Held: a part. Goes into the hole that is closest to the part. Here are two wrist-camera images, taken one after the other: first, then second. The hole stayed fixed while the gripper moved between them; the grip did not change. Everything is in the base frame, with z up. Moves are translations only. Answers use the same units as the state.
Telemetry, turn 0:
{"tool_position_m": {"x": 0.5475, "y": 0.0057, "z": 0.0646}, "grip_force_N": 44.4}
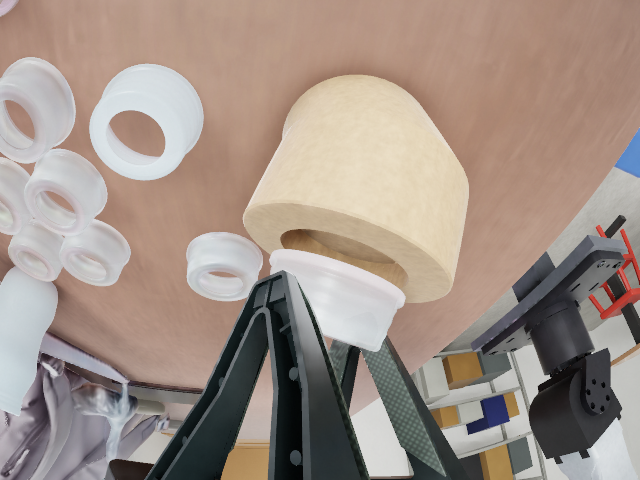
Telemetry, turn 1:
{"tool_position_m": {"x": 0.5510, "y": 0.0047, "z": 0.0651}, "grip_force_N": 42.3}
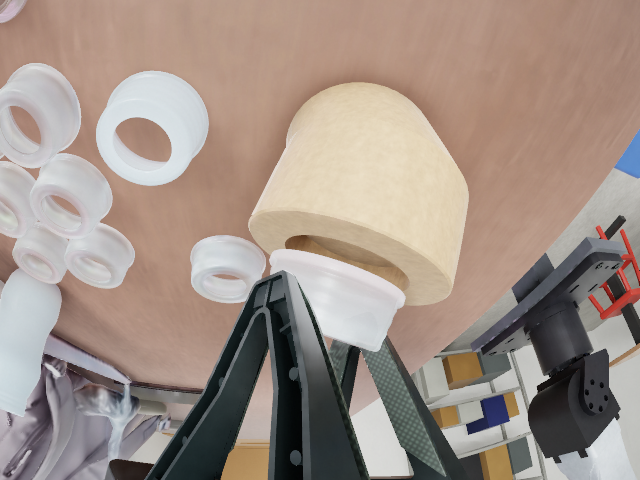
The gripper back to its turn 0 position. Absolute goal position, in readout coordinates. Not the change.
{"x": 0.5475, "y": 0.0057, "z": 0.0646}
